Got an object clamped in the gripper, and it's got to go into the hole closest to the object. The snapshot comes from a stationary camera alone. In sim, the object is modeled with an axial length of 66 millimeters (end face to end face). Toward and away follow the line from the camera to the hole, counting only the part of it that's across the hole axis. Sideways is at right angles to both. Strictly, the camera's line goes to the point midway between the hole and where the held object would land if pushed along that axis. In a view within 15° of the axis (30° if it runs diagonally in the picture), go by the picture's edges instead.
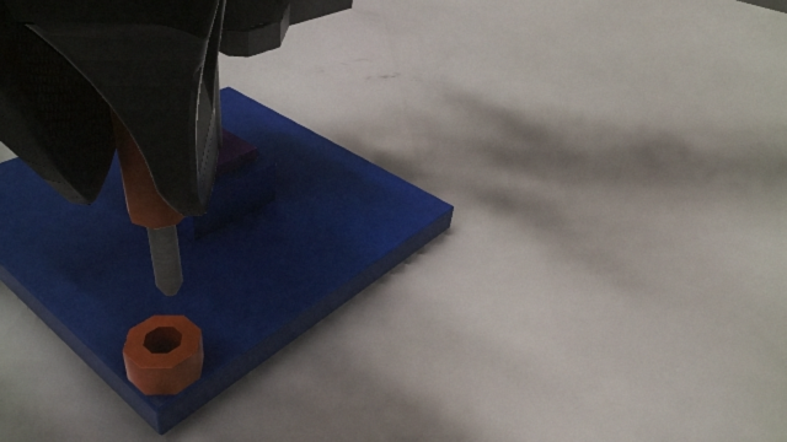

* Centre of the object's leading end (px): (170, 292)
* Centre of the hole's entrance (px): (162, 339)
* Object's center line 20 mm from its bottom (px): (162, 236)
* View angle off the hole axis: 44 degrees
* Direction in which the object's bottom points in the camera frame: [-0.10, 0.79, 0.60]
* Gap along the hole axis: 13.1 mm
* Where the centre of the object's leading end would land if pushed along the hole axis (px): (174, 325)
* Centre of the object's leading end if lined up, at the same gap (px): (158, 306)
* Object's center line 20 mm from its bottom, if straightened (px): (164, 236)

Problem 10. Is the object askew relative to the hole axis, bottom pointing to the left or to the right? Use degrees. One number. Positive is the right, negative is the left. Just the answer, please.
1

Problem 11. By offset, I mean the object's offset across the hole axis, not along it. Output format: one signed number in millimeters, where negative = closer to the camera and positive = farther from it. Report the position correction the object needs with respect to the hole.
-4.8

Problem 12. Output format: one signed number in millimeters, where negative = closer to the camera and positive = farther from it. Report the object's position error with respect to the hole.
4.8

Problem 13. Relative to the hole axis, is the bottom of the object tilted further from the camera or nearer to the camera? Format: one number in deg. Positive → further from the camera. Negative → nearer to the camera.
1
